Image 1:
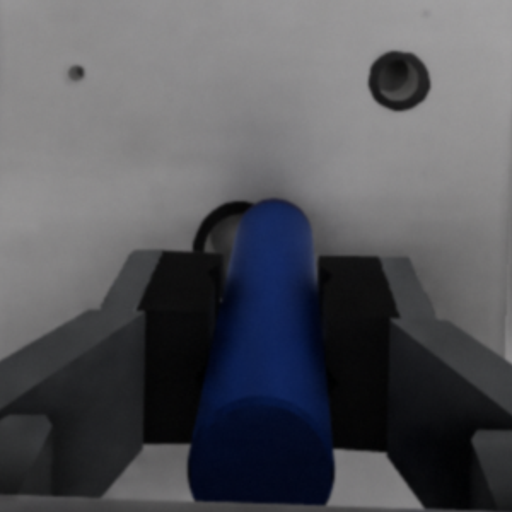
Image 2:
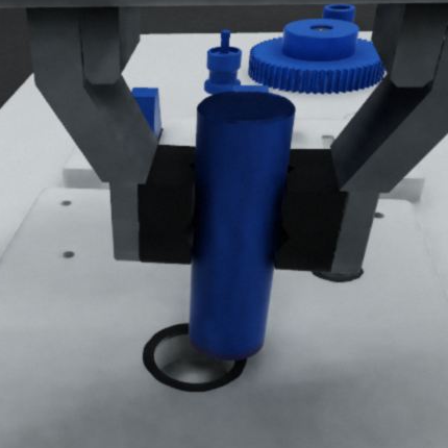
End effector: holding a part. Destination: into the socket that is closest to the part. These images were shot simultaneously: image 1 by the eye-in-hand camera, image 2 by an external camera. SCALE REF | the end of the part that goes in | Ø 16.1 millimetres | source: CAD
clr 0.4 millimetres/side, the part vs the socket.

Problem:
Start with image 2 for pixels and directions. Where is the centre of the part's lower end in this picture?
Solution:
(226, 338)
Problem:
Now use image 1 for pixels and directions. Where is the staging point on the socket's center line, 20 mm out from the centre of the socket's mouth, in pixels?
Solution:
(233, 317)
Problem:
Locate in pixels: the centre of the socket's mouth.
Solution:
(244, 253)
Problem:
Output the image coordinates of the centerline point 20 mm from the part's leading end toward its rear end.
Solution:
(271, 295)
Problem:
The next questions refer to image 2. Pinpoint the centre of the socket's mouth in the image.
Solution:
(194, 355)
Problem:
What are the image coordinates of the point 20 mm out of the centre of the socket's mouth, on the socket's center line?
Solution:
(197, 277)
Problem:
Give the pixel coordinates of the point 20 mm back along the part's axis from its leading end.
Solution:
(233, 258)
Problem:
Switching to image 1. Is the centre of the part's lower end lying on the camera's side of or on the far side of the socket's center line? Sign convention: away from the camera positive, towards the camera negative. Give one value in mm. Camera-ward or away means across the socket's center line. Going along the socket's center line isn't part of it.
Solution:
-5
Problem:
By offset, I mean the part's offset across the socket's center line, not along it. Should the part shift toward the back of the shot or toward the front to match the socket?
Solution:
Toward the back
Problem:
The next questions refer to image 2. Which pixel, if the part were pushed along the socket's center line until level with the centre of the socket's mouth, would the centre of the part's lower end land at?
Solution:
(225, 343)
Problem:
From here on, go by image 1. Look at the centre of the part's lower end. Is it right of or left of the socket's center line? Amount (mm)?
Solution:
6 mm right
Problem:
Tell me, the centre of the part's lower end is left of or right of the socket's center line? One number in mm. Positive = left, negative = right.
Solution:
-6
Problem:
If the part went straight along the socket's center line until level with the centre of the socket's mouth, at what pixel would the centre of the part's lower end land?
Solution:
(274, 232)
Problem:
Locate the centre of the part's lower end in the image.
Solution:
(274, 235)
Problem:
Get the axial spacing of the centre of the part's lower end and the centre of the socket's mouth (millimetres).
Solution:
2
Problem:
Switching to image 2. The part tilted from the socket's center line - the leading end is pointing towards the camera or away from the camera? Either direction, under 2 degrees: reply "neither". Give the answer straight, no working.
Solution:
neither
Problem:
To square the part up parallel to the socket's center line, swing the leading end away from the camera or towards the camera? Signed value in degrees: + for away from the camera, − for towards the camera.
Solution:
1
